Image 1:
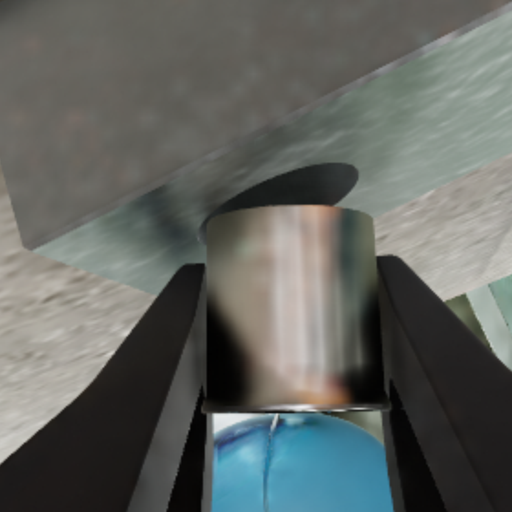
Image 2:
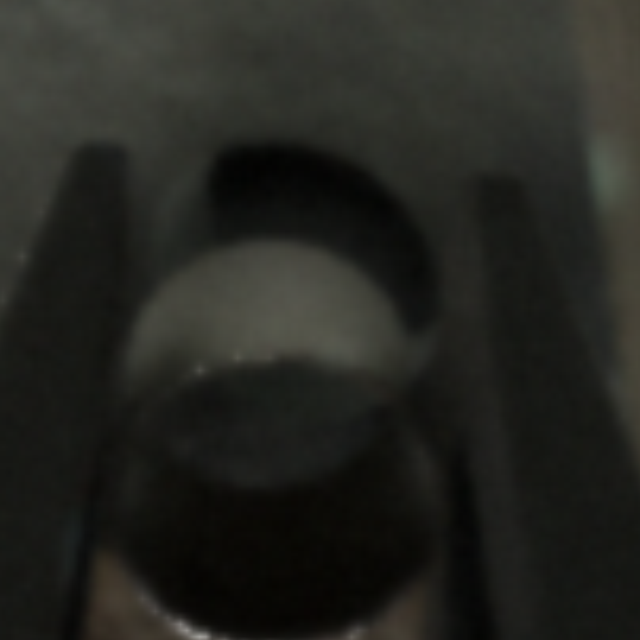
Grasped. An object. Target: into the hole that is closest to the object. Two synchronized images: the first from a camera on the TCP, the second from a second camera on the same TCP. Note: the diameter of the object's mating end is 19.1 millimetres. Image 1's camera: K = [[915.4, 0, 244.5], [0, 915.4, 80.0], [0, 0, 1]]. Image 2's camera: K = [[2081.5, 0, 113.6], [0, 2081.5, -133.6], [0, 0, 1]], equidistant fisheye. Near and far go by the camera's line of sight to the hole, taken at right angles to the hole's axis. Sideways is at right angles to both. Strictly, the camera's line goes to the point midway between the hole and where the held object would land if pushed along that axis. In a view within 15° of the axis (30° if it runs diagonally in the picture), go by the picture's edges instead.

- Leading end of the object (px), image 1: [289, 222]
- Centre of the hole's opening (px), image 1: [279, 207]
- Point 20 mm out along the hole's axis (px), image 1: [345, 365]
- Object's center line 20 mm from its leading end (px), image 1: [296, 407]
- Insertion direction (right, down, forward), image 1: [-0.36, -0.82, 0.44]
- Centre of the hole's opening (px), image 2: [290, 285]
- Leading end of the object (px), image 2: [267, 370]
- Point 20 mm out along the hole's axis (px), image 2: [185, 423]
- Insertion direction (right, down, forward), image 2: [0.39, -0.25, 0.89]
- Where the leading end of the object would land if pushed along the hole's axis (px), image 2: [285, 346]
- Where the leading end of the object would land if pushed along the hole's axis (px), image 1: [277, 193]
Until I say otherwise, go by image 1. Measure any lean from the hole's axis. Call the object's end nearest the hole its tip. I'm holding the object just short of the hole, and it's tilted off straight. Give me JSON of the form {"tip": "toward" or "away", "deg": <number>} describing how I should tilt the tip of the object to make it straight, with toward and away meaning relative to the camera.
{"tip": "away", "deg": 5}
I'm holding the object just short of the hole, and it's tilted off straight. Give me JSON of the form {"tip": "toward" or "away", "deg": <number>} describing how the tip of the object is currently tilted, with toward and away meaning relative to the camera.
{"tip": "toward", "deg": 5}
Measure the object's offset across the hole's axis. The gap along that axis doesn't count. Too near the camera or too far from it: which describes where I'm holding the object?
Too near the camera.
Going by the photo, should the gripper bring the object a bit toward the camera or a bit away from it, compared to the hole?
A bit away from the camera, 4.8 mm.
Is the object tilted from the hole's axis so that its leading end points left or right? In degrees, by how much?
Right, 21°
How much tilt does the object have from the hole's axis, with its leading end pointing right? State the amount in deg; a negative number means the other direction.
21
